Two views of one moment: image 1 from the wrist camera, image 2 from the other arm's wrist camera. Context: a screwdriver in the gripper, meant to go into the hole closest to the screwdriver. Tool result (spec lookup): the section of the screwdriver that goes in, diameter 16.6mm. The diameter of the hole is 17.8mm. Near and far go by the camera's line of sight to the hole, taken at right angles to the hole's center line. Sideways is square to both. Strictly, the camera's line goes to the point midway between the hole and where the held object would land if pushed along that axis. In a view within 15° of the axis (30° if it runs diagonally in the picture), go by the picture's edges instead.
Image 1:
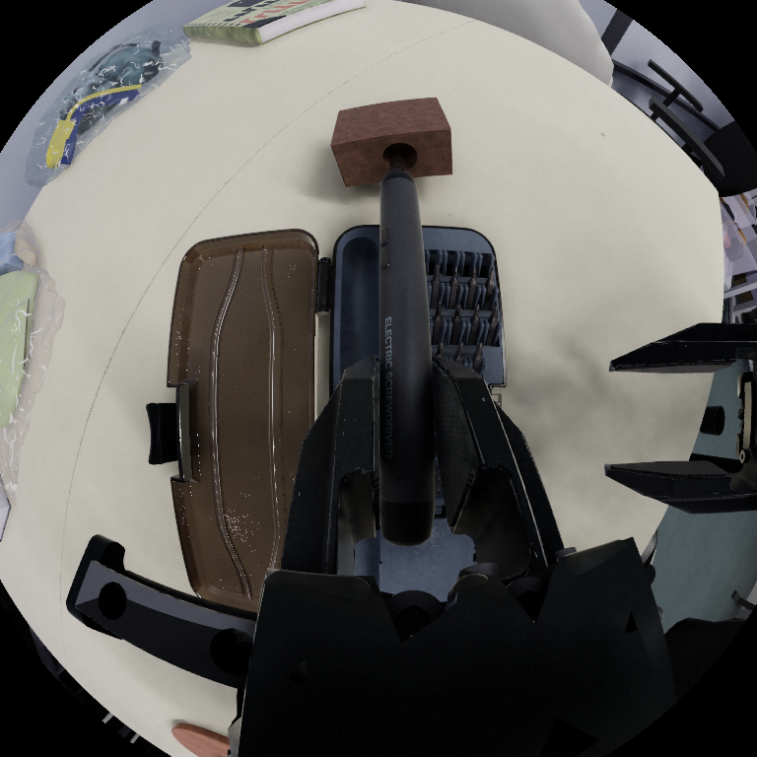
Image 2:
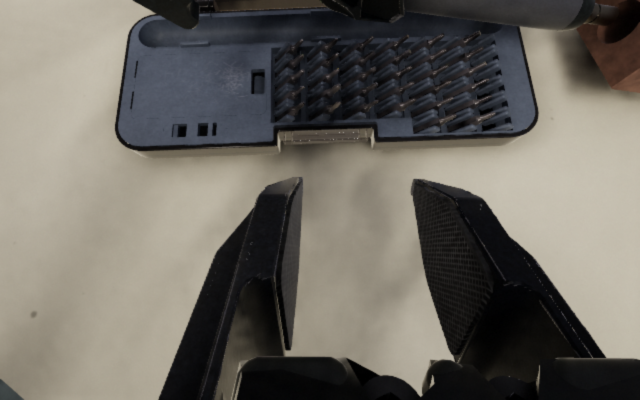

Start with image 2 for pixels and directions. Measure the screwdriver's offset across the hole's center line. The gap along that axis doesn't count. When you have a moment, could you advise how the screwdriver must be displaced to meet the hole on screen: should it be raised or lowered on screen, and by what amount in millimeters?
Lowered, 1.5 mm
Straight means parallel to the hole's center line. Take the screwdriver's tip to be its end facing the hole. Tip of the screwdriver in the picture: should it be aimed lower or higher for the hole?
lower
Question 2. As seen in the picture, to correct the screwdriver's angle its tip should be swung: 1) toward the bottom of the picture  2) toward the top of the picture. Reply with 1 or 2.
1
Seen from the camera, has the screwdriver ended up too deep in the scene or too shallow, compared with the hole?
Too deep
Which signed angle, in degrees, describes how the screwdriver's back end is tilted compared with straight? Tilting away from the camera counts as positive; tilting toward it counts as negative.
+2°
